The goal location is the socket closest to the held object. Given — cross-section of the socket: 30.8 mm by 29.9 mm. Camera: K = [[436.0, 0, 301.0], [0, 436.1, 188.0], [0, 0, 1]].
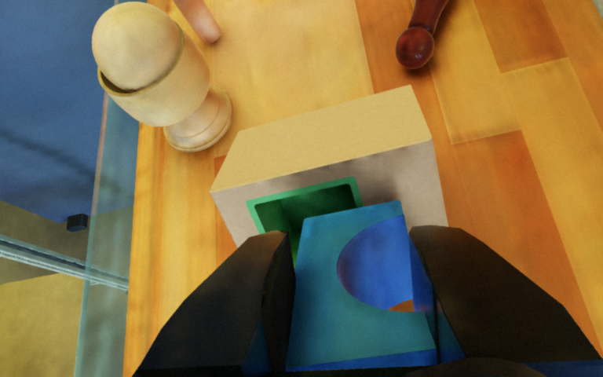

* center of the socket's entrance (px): (314, 232)
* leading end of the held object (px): (360, 248)
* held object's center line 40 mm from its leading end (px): (365, 340)
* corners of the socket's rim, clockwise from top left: (253, 204), (349, 183), (372, 258), (284, 274)
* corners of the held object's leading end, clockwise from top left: (302, 217), (400, 198), (416, 278), (325, 293)
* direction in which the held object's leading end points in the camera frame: [0.09, -0.40, 0.91]
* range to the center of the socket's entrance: 14.1 cm
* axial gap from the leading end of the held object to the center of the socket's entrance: 4 mm
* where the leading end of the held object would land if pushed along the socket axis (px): (360, 240)

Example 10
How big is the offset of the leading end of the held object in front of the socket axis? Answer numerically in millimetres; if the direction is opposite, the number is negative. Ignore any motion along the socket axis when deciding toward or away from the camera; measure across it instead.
-3

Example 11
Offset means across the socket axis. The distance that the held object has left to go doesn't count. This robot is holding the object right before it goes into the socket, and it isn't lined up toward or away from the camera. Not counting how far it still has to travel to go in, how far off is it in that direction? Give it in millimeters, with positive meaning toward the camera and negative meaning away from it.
-3 mm

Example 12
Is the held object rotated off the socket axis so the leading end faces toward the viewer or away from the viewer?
away

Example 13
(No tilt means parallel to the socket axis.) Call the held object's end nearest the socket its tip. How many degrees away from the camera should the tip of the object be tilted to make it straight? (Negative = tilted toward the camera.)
-8°

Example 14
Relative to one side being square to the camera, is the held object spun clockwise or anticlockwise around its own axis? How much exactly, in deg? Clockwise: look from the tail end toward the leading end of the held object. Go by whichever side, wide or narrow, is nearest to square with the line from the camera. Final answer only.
anticlockwise, 9 degrees

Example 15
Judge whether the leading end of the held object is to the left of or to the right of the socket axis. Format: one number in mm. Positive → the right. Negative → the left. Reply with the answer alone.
15

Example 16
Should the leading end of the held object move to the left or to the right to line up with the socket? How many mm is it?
left, 15 mm

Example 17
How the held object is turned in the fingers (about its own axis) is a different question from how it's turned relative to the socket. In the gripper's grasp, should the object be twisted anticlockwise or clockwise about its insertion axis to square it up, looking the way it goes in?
Clockwise

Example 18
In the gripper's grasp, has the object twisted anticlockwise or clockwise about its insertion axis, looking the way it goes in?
Anticlockwise
